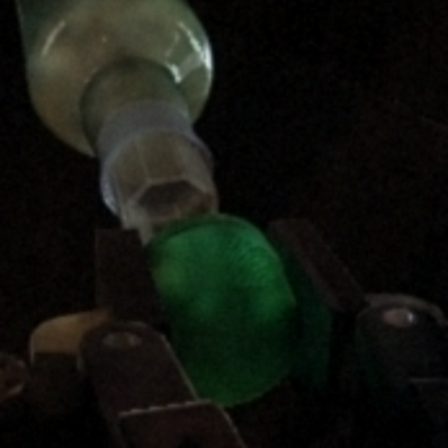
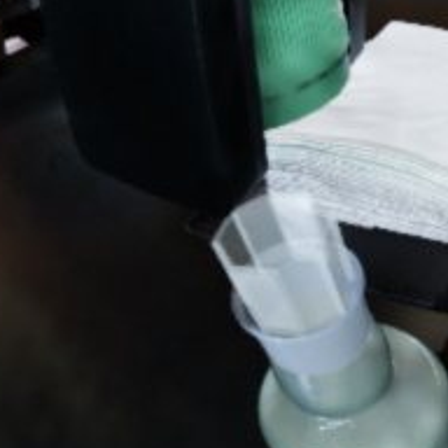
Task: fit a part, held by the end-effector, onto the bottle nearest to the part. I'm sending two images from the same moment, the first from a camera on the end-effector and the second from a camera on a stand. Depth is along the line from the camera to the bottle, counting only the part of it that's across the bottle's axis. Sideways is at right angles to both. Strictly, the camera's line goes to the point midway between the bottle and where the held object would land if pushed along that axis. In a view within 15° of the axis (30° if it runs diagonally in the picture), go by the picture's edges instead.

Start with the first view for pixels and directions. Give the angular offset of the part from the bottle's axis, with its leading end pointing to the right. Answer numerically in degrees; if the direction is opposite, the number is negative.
1

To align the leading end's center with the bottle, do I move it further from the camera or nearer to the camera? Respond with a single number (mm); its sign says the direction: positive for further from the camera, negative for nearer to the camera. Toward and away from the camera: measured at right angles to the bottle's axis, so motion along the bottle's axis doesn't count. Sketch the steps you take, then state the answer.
The first view: leading end at [203, 274], bottle at [171, 217]
The second view: leading end at [253, 85], bottle at [271, 230]
Let g be the gap along the axis, d the offset away from the first view's camera, and s the offset to the right in the first view
s ≈ 2.2 mm
In the first view it looks 11.2 mm out along the axis: 0.59 g + 0.81 d - 0.01 s = 11.2
In the second view it looks 4.5 mm across the axis (right is positive): -0.92 d - 0.4 s = 4.5
Solving: g = 27.0 mm, d = -5.8 mm
So: 5.8

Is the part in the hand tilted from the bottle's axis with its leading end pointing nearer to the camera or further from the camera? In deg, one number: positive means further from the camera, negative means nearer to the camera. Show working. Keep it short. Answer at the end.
Leading end at [203, 274]
20 mm back along its center line: [226, 346]
If it were straight, that would be at [230, 351]
The difference has a component of 5.4 px nearer to the camera
At about 4.56 px/mm, that's 5.4 / 4.56 = 1.2 mm
Its back end leans asin(1.2 / 20) = 3° that way, so its leading end points further from the camera
So: 3

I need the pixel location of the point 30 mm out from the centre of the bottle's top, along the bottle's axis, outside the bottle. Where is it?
[203, 313]

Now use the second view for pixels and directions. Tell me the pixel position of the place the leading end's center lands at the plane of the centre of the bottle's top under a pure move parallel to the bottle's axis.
[305, 236]

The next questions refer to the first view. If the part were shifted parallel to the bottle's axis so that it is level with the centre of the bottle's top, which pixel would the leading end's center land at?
[173, 190]
